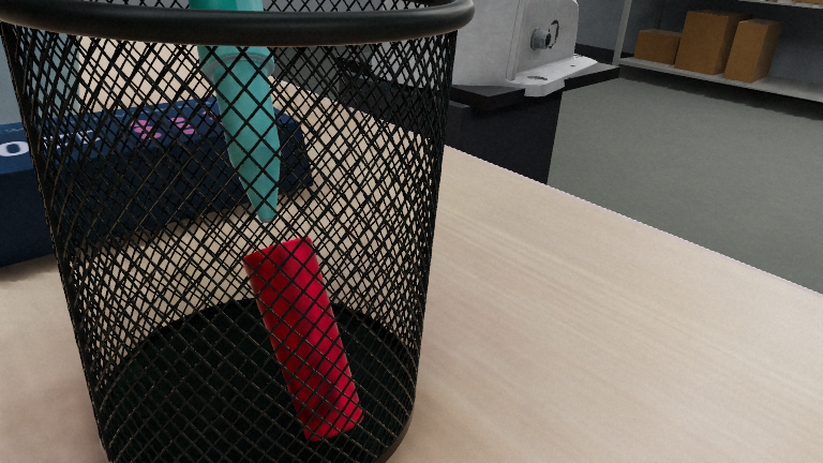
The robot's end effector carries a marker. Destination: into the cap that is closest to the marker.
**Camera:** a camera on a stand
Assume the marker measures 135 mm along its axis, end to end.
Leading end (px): (268,221)
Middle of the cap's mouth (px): (276,247)
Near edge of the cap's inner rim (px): (275,244)
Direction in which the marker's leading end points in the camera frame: [0.23, 0.96, -0.16]
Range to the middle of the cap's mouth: 14.3 cm
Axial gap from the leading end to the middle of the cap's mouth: 5 mm
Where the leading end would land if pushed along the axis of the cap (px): (275,242)
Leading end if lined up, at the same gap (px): (269,228)
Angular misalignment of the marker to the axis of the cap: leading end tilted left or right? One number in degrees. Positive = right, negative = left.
-7
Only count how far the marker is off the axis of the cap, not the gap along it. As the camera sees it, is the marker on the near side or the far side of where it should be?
the near side
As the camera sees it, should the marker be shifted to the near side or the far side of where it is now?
the far side
